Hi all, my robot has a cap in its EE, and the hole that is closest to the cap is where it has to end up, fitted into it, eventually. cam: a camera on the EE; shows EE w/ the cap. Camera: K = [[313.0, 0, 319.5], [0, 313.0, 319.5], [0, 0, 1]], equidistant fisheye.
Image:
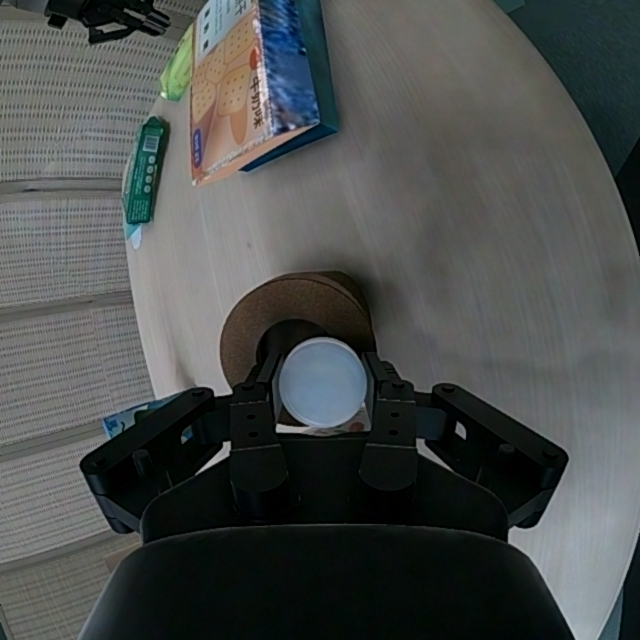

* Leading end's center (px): (322, 377)
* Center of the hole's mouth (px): (296, 359)
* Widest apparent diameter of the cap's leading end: 82 px
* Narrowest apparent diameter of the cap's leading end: 79 px
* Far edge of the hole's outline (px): (292, 395)
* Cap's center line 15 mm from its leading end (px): (323, 384)
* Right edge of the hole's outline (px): (337, 364)
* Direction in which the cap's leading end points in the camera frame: [0.00, -0.03, 1.00]
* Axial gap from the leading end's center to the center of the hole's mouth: 8.9 mm
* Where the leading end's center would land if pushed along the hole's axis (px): (322, 371)
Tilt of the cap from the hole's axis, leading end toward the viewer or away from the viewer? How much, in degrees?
Away, 11.7°
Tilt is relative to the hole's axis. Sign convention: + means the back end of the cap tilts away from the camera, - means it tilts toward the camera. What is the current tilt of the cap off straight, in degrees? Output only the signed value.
-11.7
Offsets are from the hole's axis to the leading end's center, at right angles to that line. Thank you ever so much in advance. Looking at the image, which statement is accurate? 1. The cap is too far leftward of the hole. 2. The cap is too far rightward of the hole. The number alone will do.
2
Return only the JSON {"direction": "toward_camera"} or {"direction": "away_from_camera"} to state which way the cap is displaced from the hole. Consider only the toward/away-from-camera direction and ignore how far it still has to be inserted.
{"direction": "away_from_camera"}
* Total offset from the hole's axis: 15.4 mm
